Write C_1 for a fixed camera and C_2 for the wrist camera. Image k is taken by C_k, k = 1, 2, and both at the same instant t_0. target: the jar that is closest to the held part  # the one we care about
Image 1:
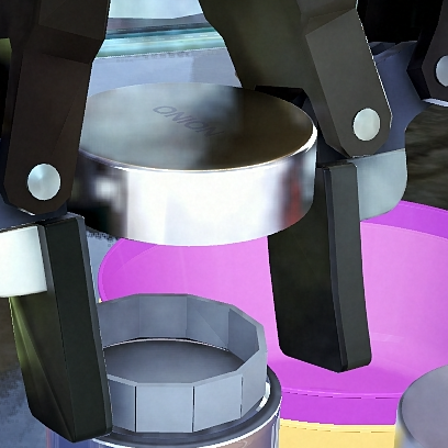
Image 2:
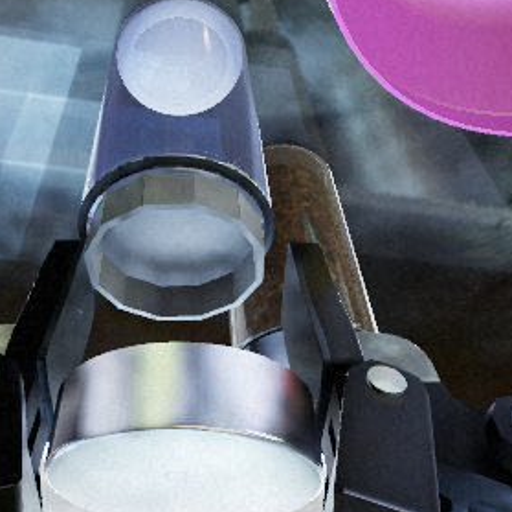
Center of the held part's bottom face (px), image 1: [185, 192]
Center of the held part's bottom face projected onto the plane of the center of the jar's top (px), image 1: [182, 341]
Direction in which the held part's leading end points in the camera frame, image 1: [-0.02, 0.90, 0.44]
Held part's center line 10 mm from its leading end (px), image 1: [186, 137]
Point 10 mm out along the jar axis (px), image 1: [164, 286]
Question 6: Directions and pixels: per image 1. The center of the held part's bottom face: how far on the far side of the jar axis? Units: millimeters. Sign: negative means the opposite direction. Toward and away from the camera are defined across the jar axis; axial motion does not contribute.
-2
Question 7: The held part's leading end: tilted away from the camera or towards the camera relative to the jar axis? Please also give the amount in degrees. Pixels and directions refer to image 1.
Away, 1.8 deg
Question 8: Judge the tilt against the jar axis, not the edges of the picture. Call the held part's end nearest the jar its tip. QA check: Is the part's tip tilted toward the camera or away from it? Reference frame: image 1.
The tip is tilted 1.8° away from the camera.
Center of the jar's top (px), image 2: [174, 268]
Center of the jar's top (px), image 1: [163, 337]
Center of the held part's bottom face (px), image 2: [184, 408]
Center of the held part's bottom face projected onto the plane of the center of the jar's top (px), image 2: [185, 277]
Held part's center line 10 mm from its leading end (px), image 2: [183, 469]
